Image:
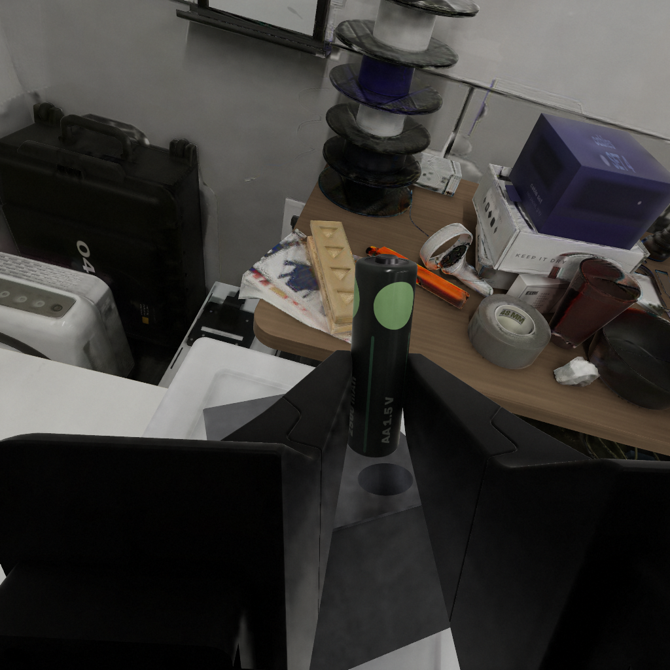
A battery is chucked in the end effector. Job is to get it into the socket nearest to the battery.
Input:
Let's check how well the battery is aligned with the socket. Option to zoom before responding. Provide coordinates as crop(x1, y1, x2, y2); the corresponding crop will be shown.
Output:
crop(210, 240, 520, 550)
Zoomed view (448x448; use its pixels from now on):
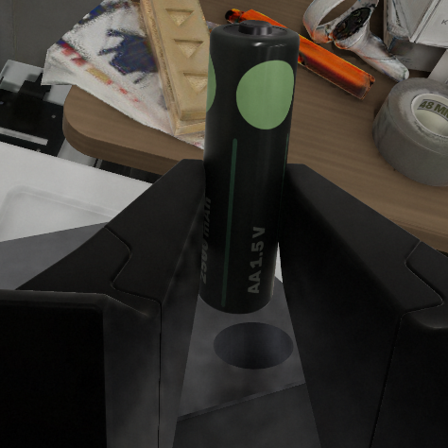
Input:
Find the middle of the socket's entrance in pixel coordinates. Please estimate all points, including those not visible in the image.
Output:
[253, 344]
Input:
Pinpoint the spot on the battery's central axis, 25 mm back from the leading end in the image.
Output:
[243, 171]
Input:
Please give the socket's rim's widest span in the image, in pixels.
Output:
80
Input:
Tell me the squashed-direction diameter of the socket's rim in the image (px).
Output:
47
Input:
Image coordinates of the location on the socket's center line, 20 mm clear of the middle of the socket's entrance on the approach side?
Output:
[250, 246]
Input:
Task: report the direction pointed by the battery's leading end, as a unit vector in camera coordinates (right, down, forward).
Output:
[-0.03, 0.93, 0.37]
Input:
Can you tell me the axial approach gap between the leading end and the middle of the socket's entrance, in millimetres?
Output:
9.8
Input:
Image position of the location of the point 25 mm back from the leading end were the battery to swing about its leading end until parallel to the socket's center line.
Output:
[229, 165]
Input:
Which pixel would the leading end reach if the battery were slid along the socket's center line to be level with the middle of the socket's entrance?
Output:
[235, 338]
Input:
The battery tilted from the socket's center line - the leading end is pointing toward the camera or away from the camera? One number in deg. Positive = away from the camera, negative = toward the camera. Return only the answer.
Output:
6
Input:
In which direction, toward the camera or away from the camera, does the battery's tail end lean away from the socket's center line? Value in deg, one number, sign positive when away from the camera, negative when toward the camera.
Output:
-6
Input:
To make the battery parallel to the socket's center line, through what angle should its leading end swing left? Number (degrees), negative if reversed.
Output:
-6
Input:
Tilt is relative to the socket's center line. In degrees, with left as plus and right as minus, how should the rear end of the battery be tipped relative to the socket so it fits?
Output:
+6°
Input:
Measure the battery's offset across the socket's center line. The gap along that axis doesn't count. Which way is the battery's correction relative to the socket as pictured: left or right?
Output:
Right
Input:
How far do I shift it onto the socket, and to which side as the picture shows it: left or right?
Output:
3.2 mm to the right
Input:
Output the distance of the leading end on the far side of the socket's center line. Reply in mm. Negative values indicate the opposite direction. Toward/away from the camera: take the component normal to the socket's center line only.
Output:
1.8
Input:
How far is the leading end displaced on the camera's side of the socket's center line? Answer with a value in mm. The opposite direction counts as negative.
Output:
-1.8
